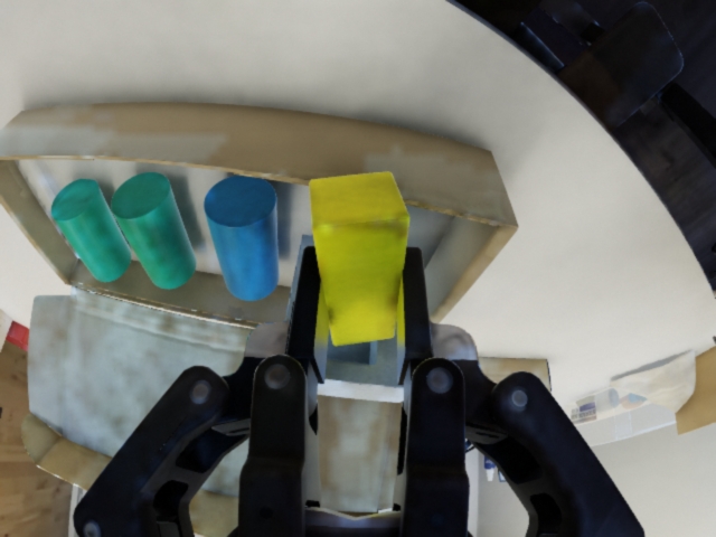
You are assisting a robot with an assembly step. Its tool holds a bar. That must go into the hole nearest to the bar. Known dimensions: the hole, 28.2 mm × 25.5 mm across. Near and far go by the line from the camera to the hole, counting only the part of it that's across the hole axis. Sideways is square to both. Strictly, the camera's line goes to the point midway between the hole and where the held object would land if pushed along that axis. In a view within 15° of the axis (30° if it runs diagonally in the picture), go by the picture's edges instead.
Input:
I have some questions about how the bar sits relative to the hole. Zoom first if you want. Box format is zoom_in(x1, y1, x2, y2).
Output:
zoom_in(230, 120, 490, 380)
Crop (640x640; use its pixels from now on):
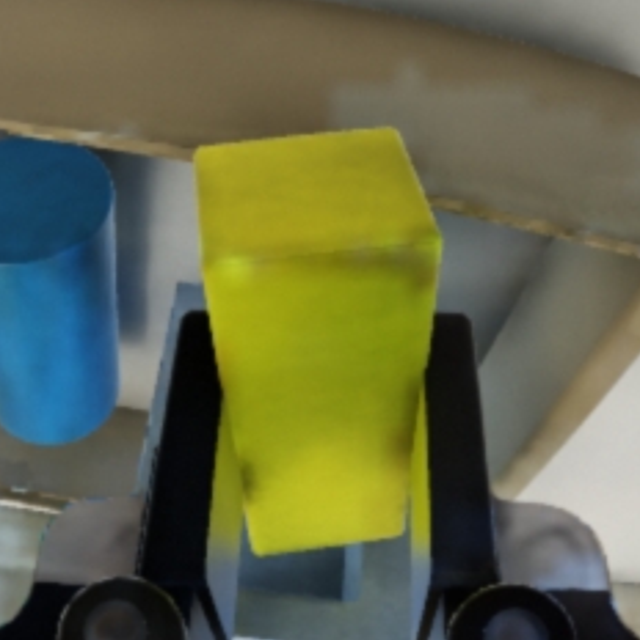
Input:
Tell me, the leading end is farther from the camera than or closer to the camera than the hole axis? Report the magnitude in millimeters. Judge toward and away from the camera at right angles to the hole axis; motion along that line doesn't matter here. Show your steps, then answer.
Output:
Leading end at [319, 491], hole at [284, 524]
Gap along the axis ≈ 13.9 mm
Pushed straight in, it lands at [304, 524]
Its miss has a component of 8.3 px farther from the camera
Scale that way ≈ 5.21 px/mm
Offset = 8.3 / 5.21 = 1.6 mm
Answer: 1.6 mm farther
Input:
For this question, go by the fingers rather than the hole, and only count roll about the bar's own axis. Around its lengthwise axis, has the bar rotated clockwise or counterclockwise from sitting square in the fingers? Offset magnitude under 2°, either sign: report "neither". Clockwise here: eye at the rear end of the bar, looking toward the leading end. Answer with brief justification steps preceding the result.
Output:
Across its leading end, its midline runs from [245, 501] to [391, 481]
Square in the fingers, that would run from [245, 490] to [393, 493]
So it's rolled about 11° counterclockwise
Answer: Counterclockwise
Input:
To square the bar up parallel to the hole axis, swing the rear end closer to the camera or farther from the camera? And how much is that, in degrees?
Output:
2° closer
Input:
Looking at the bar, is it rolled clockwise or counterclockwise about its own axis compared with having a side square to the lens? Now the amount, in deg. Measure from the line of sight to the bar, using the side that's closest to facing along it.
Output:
7° counterclockwise
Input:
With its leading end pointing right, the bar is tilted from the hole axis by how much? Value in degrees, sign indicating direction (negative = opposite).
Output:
13
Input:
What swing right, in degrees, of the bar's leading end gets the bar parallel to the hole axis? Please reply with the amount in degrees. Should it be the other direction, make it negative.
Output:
-13
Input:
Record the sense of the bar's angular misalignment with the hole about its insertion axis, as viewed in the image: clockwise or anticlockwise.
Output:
anticlockwise
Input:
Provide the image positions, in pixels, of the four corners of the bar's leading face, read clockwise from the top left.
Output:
[239, 448], [379, 429], [405, 537], [253, 559]
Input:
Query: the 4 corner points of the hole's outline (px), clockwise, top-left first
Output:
[213, 448], [366, 471], [359, 603], [193, 582]
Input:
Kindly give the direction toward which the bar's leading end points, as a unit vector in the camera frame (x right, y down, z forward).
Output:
[0.02, 0.64, 0.76]
